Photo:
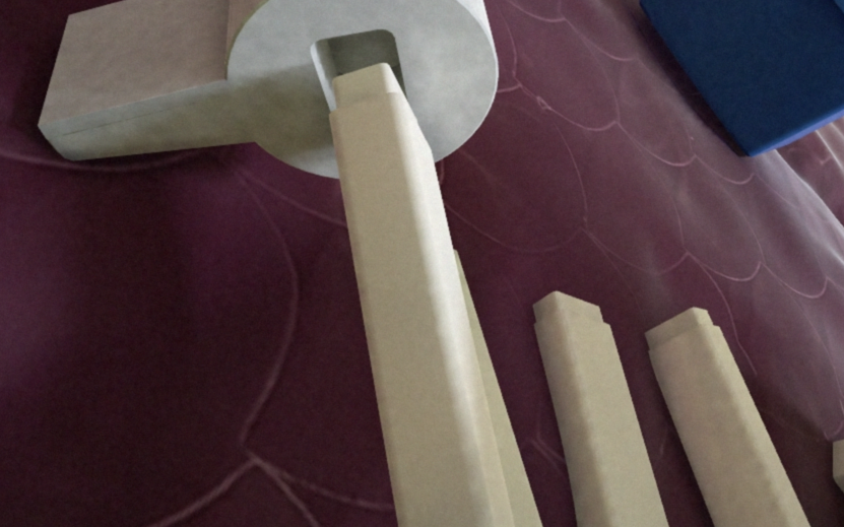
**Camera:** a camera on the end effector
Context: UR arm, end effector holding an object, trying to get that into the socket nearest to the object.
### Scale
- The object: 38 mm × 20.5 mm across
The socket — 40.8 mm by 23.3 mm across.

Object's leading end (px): (377, 102)
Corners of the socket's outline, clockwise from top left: (306, 41), (392, 26), (414, 134), (342, 146)
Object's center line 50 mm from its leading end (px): (408, 262)
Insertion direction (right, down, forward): [-0.12, -0.83, 0.55]
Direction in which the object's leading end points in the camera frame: [-0.20, -0.92, 0.33]
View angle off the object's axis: 56°
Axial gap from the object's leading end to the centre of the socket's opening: 5.0 mm
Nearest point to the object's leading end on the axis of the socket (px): (366, 103)
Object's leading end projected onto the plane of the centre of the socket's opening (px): (376, 90)
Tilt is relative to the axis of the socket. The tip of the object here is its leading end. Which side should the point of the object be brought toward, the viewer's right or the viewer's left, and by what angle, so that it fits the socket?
The viewer's right, 5°
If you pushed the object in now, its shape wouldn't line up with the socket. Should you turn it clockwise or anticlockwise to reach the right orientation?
Turn it clockwise.
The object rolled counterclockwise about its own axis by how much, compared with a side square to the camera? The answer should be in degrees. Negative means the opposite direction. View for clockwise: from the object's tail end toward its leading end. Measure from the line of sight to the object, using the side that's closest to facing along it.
11
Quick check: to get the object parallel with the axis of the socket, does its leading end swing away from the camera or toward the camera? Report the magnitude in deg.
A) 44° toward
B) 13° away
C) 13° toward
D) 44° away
B
